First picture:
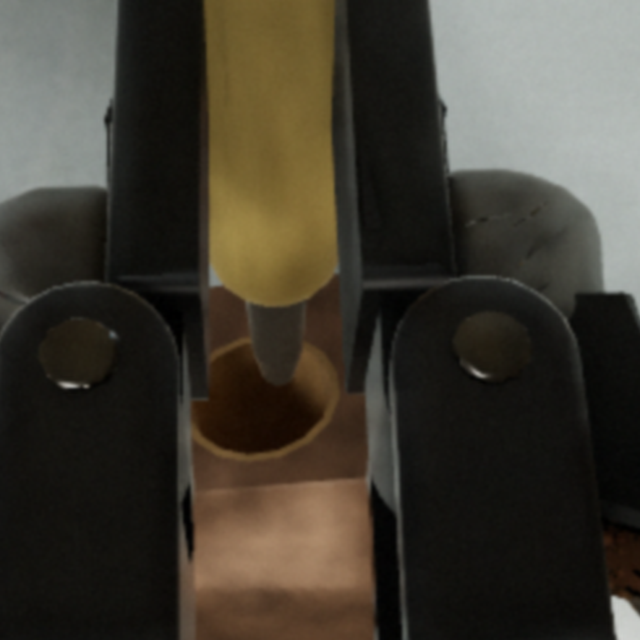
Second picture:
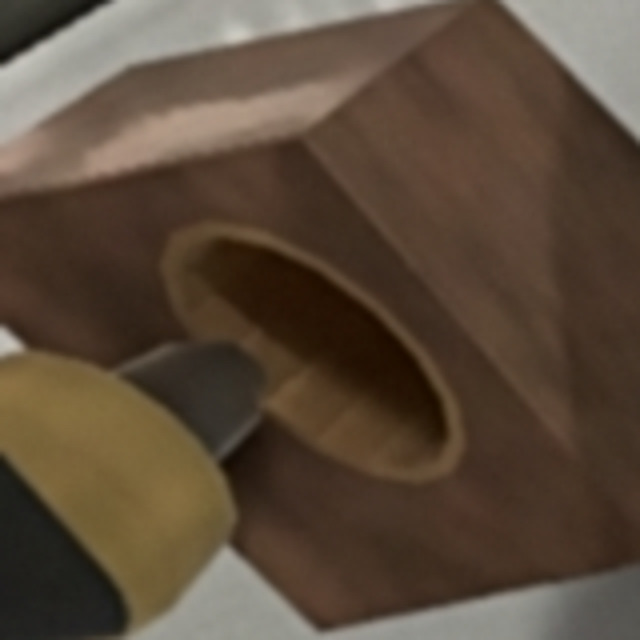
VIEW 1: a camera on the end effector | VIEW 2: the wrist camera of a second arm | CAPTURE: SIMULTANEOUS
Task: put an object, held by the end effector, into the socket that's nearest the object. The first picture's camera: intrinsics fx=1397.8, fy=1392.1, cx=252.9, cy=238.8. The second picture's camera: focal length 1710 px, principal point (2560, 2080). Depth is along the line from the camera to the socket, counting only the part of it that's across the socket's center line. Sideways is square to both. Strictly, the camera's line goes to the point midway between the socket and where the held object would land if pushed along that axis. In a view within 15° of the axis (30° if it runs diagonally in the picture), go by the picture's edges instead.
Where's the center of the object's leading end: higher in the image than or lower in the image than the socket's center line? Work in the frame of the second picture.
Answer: Higher

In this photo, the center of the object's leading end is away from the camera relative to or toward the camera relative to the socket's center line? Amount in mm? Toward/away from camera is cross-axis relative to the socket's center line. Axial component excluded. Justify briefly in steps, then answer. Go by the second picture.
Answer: The second picture: leading end at (242, 363), socket at (318, 358)
The first picture: leading end at (278, 374), socket at (259, 395)
Let g be the gap along the axis, d the offset away from the second picture's camera, and s the offset downward in the second picture
s ≈ -2.4 mm
In the second picture it looks 5.2 mm out along the axis: 0.55 g + 0.83 d + 0.01 s = 5.2
In the first picture it looks 2.7 mm across the axis (right is positive): 1.0 d - 0.04 s = 2.7
Solving: g = 5.6 mm, d = 2.6 mm
Answer: Away, 2.6 mm

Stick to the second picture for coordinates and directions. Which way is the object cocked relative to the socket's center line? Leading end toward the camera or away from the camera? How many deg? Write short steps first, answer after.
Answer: Leading end at (242, 363)
20 mm back along its center line: (119, 449)
If it were straight, that would be at (148, 445)
The difference has a component of 23.3 px away from the camera
At about 8.82 px/mm, that's 23.3 / 8.82 = 2.6 mm
Its rear end leans asin(2.6 / 20) = 7° that way, so its leading end points toward the camera
Answer: Toward, 7°
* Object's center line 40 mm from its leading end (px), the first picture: (269, 107)
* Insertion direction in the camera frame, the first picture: [0.17, 0.70, 0.69]
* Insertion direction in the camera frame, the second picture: [-0.21, -0.86, 0.47]
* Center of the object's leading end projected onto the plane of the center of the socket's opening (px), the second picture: (266, 342)
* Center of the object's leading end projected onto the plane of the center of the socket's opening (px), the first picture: (286, 403)

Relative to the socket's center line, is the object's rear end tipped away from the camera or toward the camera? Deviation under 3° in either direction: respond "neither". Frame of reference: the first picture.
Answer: neither

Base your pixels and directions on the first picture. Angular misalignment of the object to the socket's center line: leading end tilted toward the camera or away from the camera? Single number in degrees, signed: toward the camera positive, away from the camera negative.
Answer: -2

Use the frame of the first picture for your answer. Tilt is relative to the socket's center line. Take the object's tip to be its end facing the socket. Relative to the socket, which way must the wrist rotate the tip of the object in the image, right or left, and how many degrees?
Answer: Right, 8 degrees

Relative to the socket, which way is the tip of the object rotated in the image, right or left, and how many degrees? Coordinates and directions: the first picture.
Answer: Left, 8 degrees
